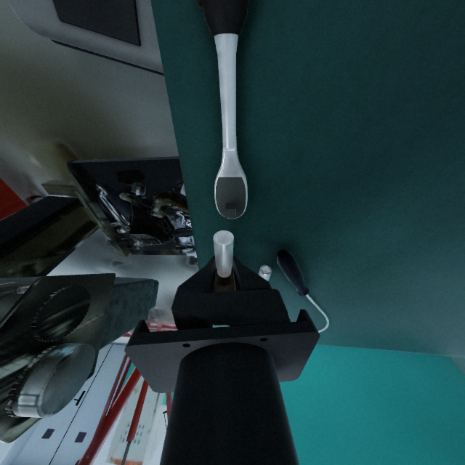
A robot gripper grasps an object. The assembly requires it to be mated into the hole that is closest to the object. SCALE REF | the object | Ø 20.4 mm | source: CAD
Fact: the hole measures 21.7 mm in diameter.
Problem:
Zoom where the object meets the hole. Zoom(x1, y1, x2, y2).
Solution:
zoom(180, 230, 280, 330)
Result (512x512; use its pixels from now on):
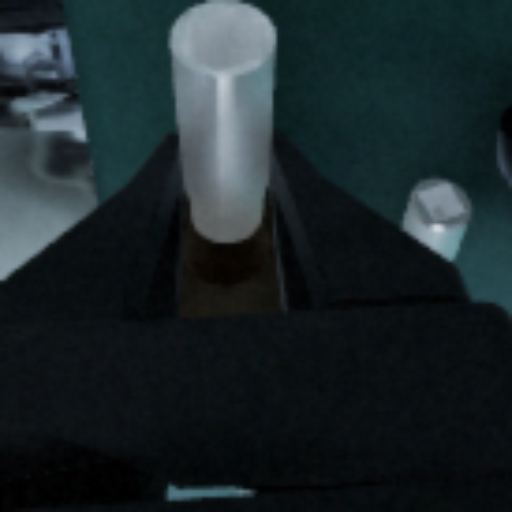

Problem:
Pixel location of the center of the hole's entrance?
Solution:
(226, 244)

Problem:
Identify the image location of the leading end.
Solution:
(227, 212)

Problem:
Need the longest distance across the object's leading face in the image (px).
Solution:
72

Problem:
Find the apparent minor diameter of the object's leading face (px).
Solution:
63

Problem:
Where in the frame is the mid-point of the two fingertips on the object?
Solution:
(226, 152)

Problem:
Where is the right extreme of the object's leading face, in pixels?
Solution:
(262, 211)

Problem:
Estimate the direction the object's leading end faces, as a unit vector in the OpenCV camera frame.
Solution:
[-0.03, 0.71, 0.70]

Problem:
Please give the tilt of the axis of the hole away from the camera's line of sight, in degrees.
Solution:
31

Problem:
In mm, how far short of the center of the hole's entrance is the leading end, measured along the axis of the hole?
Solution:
1.0 mm

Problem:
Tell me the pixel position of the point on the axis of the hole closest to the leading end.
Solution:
(226, 242)

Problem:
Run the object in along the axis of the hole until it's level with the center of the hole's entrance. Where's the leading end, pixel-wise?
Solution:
(227, 215)

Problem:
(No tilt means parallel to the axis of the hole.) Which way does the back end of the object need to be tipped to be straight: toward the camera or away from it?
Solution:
The back end needs to be tipped away from the camera.

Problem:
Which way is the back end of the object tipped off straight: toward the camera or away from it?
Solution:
The back end is tipped toward the camera.

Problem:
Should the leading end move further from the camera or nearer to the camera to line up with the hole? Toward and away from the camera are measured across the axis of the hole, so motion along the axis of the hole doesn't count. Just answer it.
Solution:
Nearer

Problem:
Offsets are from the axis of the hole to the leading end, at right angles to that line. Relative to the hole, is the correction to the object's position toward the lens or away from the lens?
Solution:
Toward the lens

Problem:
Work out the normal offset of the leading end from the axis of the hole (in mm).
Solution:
8.3
